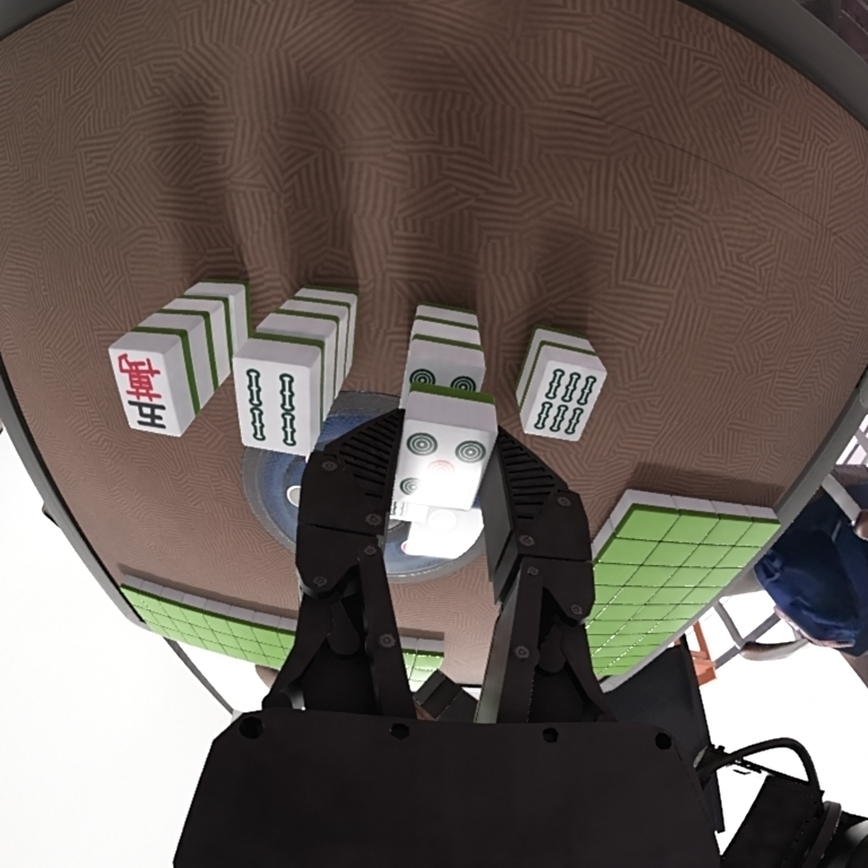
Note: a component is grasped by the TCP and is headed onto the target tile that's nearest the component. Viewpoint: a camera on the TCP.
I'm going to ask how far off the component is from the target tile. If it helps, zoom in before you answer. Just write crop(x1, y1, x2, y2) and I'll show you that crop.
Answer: crop(300, 280, 520, 500)
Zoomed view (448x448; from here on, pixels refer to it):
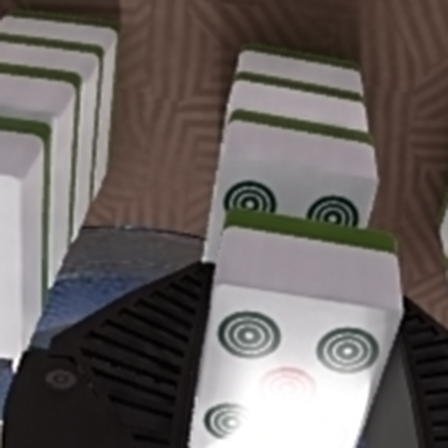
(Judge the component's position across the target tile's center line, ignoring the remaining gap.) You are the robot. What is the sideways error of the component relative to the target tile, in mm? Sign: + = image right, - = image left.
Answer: +3 mm
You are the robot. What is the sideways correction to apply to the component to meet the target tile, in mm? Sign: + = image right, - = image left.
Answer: -3 mm
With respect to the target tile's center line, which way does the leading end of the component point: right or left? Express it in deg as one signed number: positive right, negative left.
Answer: 0.7
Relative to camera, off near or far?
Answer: Far
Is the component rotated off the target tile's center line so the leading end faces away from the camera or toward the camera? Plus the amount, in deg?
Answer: toward, 3.5°
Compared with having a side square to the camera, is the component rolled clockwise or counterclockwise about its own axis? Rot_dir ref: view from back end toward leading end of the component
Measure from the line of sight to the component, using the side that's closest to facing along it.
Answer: clockwise
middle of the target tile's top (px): (282, 257)
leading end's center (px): (292, 308)
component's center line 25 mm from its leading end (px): (287, 389)
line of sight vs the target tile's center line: 33.4°
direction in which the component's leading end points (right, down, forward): [0.05, -0.65, 0.76]
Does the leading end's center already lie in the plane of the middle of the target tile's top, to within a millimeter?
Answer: no
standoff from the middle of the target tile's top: 16 mm
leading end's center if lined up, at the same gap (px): (279, 297)
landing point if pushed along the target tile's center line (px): (293, 267)
